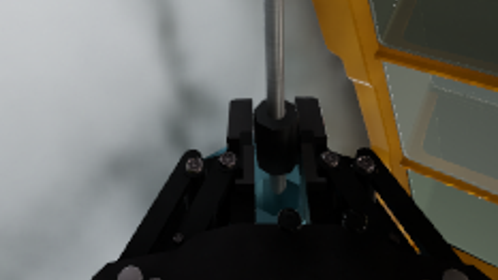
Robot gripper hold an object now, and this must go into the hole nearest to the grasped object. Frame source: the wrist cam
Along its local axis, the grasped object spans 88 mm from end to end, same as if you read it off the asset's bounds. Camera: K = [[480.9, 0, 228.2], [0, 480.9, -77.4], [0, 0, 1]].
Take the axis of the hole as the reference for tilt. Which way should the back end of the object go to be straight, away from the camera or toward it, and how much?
Away from the camera, 10 degrees.
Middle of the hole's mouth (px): [277, 195]
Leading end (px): [277, 190]
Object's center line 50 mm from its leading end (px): [275, 74]
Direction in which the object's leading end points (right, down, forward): [0.05, 0.93, 0.36]
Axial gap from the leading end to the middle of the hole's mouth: 2.0 mm
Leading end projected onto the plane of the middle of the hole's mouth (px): [277, 195]
